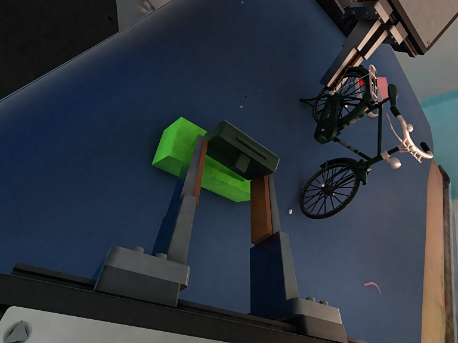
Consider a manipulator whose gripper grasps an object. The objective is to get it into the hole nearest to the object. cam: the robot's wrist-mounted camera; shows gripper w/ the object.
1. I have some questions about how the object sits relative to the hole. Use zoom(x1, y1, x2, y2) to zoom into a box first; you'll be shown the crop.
zoom(140, 90, 280, 230)
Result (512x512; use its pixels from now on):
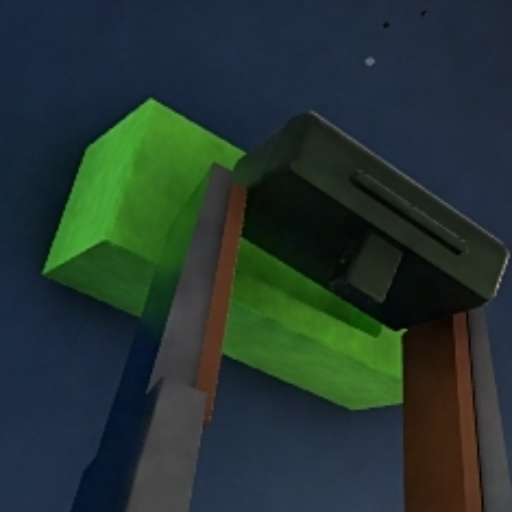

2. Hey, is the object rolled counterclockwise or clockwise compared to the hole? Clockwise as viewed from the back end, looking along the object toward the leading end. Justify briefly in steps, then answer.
Across its leading end, its midline runs from (223, 186) to (408, 304)
Matched to the hole, that would run from (216, 202) to (413, 289)
So it's rolled about 9° clockwise
So: clockwise

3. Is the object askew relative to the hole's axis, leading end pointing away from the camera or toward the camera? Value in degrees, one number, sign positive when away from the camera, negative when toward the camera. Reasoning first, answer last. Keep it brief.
If it were straight, the object would be seen about 40° from end-on
It's seen about 30° from end-on
Its back end leans 40 - 30 = 10° toward the camera, so its leading end points away from the camera
So: 10

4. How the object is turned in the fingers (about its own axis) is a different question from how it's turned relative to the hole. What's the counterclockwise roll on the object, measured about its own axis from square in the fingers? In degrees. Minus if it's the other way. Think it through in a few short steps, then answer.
Across its leading end, its midline runs from (223, 186) to (408, 304)
Square in the fingers, that would run from (217, 198) to (412, 293)
So it's rolled about 7° clockwise
So: -7

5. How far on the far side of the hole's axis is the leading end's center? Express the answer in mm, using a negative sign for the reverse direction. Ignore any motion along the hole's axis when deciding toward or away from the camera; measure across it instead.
-4.3

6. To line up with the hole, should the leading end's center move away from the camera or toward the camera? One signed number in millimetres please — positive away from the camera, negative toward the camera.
4.3

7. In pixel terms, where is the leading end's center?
(319, 247)

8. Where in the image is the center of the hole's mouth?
(300, 256)

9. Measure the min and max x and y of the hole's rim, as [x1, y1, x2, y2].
[189, 163, 394, 340]

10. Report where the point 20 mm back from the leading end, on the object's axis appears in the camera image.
(374, 220)

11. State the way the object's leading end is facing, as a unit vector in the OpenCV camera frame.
[-0.45, 0.17, 0.87]

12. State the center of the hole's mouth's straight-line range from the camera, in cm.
18.0 cm

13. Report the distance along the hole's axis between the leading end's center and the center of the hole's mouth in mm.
11.7 mm

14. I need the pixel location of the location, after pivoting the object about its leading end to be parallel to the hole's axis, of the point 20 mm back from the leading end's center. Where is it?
(391, 220)

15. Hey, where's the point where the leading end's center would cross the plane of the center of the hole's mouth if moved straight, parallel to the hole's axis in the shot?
(283, 261)

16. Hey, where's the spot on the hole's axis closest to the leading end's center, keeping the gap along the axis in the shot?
(336, 242)

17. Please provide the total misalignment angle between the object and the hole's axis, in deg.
10
